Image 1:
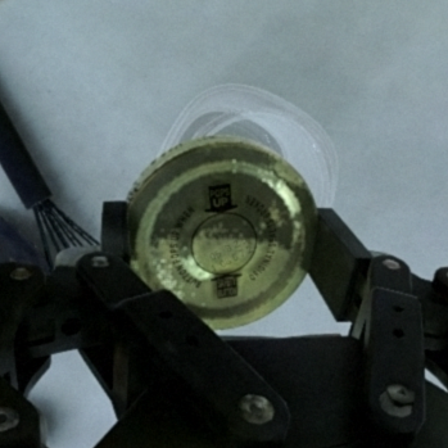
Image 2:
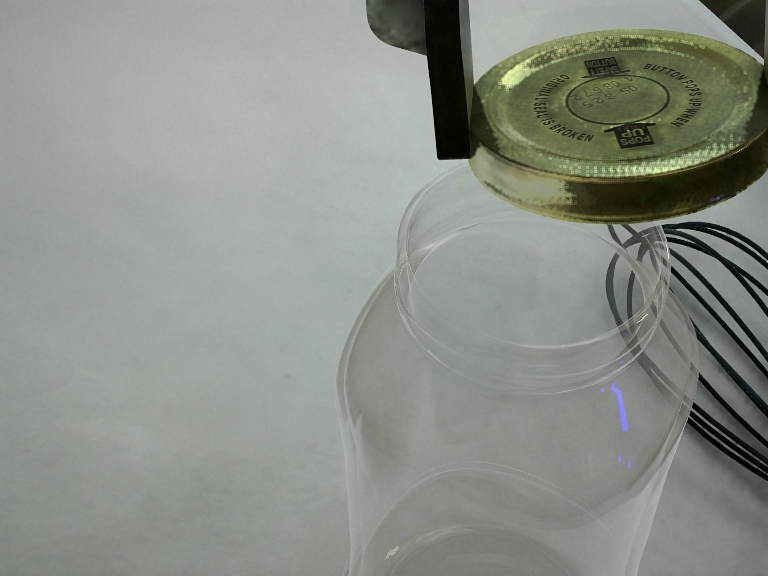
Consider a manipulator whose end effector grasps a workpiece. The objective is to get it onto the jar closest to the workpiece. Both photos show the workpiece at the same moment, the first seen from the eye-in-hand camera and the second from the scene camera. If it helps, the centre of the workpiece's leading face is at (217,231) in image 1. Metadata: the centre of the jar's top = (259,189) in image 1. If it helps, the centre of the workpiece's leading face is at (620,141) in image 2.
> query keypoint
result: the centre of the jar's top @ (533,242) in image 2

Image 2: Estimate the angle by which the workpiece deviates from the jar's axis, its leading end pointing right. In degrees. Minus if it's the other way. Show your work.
Leading end at (620,141)
10 mm back along its center line: (619,99)
If it were straight, that would be at (626,106)
The difference has a component of 8.2 px left
At about 4.83 px/mm, that's 8.2 / 4.83 = 1.7 mm
Its rear end leans asin(1.7 / 10) = 10° that way, so its leading end points right
Final answer: 10

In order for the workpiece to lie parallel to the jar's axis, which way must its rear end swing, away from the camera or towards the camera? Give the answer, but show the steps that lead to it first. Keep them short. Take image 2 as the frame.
Leading end at (620,141)
10 mm back along its center line: (619,99)
If it were straight, that would be at (626,106)
The difference has a component of 6.6 px away from the camera
At about 3.18 px/mm, that's 6.6 / 3.18 = 2.1 mm
Its rear end leans asin(2.1 / 10) = 12° that way, so its leading end points towards the camera
Final answer: towards

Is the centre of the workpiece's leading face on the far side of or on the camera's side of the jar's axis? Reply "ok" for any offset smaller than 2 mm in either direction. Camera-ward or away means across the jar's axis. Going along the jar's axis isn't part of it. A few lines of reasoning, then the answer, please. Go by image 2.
Leading end at (620,141), jar at (533,242)
Gap along the axis ≈ 19.1 mm
Pushed straight on, it lands at (609,203)
Its miss has a component of 49.6 px away from the camera
Scale that way ≈ 3.26 px/mm
Offset = 49.6 / 3.26 = 15.2 mm
Final answer: far side
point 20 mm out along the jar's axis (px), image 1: (269,194)
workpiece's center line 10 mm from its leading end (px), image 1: (223,243)
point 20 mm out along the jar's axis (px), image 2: (542,177)
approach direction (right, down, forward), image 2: [-0.01, 0.66, 0.75]
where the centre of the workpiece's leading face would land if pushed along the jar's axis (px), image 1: (213,223)
